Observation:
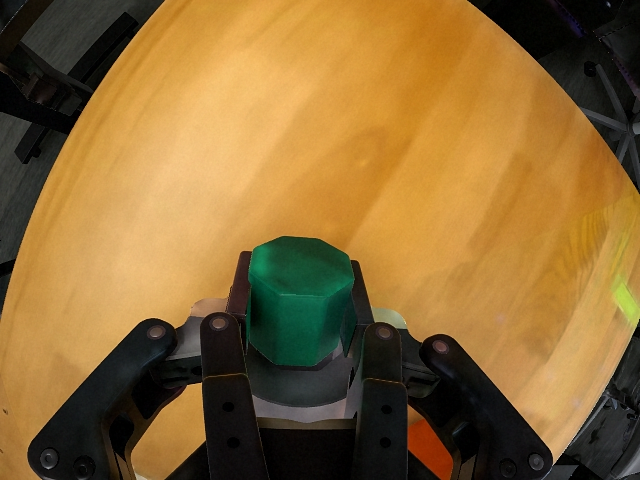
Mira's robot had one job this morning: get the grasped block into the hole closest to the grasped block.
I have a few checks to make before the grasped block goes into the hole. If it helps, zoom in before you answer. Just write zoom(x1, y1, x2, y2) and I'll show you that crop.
zoom(220, 240, 420, 440)
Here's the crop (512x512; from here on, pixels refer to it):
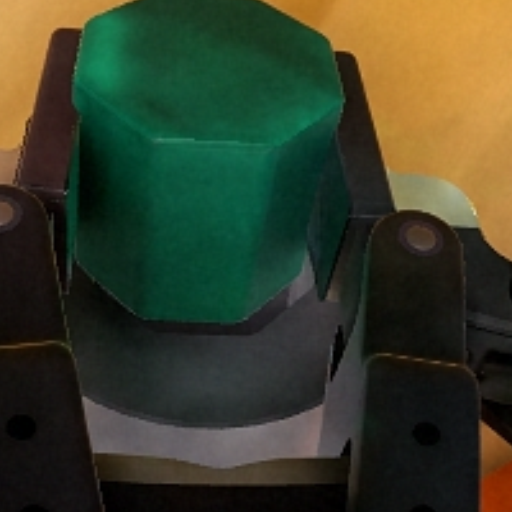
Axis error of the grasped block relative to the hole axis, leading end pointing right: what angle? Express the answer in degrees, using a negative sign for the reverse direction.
-1
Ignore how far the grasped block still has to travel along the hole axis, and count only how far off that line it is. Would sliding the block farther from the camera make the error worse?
No
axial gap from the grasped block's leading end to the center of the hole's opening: 4.1 mm
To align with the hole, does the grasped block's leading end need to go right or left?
right
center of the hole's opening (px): [200, 247]
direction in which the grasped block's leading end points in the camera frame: [-0.13, 0.85, 0.50]
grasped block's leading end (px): [188, 236]
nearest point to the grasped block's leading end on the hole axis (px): [202, 231]
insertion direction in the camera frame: [-0.12, 0.86, 0.49]
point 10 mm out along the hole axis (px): [205, 206]
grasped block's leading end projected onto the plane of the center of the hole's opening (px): [187, 252]
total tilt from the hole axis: 1°
